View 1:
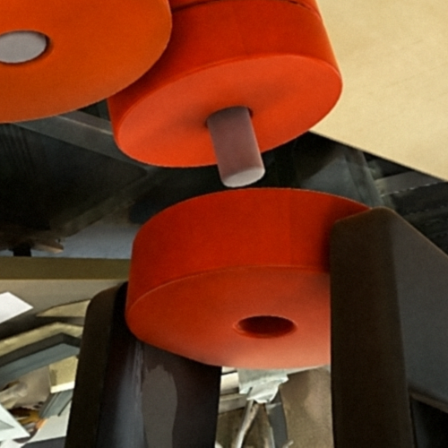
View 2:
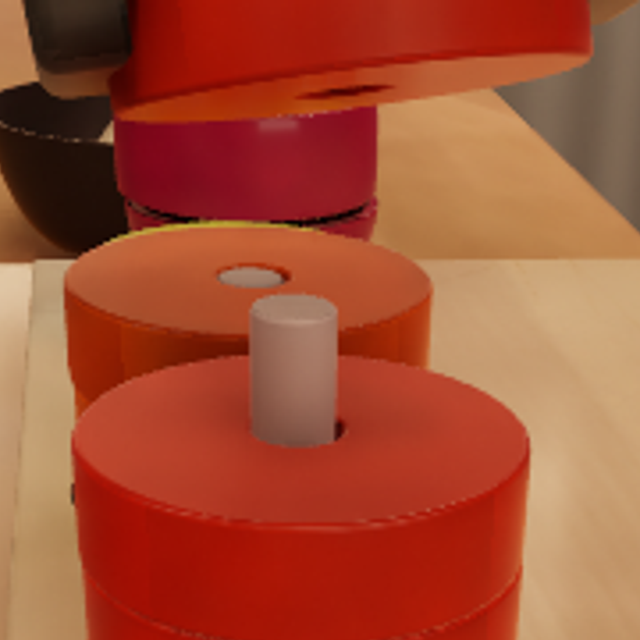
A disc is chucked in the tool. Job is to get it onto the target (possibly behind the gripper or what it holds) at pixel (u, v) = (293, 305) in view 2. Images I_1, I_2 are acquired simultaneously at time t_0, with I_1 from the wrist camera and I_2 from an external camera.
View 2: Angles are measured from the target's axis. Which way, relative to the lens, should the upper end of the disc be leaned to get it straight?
Toward the lens

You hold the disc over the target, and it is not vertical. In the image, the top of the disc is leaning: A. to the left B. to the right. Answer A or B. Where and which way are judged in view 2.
A

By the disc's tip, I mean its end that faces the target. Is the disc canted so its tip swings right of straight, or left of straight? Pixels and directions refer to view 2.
Right

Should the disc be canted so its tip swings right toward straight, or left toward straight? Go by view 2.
Left

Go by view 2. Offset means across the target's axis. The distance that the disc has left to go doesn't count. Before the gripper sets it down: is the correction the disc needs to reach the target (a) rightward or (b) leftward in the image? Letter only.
b

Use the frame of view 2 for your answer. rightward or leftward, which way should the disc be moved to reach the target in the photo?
leftward

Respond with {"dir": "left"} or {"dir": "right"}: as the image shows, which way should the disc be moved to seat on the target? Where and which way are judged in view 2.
{"dir": "left"}

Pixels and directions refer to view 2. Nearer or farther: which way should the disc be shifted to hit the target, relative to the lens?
Nearer

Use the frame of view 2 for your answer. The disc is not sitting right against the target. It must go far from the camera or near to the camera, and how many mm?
Near to the camera, by 7.4 mm.

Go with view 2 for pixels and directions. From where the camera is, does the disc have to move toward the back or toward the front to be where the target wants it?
front
